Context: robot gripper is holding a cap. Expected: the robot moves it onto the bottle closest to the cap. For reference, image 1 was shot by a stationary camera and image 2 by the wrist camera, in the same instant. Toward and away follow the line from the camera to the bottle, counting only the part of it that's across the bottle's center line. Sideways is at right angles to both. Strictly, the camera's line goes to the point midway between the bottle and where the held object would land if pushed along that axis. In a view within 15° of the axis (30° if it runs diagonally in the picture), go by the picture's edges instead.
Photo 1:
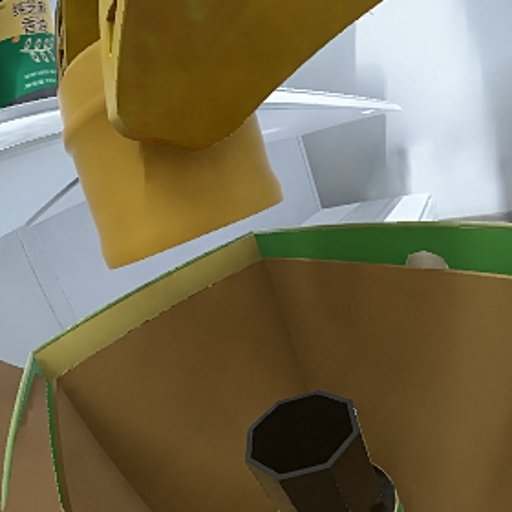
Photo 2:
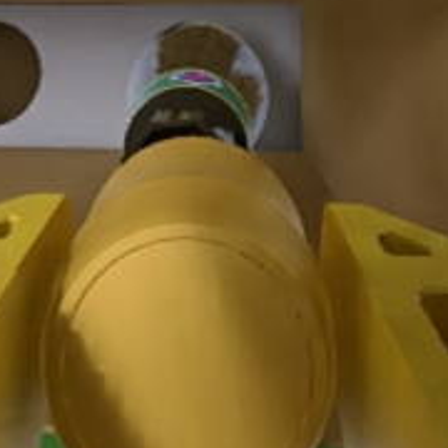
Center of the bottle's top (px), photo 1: (299, 430)
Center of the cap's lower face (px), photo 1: (194, 228)
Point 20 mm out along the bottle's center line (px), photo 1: (268, 359)
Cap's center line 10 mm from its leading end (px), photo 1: (177, 176)
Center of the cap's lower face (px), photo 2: (194, 247)
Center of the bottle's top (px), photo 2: (179, 179)
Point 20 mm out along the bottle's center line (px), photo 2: (174, 205)
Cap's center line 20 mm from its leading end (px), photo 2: (190, 308)
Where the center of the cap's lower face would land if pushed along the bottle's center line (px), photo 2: (201, 171)
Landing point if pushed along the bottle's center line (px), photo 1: (281, 427)

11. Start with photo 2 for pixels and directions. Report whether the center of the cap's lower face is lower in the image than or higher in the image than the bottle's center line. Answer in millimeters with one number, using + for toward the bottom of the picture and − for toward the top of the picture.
-2

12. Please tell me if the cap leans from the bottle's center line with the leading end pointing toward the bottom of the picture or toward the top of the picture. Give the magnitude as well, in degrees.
Up, 1°

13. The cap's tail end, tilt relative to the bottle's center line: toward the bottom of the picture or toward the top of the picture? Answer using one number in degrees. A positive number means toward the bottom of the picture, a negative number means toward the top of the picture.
1

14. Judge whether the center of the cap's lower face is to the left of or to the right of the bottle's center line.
Right

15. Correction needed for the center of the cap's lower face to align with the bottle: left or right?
Left

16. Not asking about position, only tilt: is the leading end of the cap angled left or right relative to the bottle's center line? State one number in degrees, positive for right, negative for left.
0

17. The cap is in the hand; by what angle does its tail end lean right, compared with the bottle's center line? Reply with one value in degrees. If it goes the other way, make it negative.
0

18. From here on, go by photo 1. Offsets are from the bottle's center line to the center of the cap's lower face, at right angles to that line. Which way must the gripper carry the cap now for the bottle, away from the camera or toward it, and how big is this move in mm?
Toward the camera, 4 mm.

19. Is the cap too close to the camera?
No.
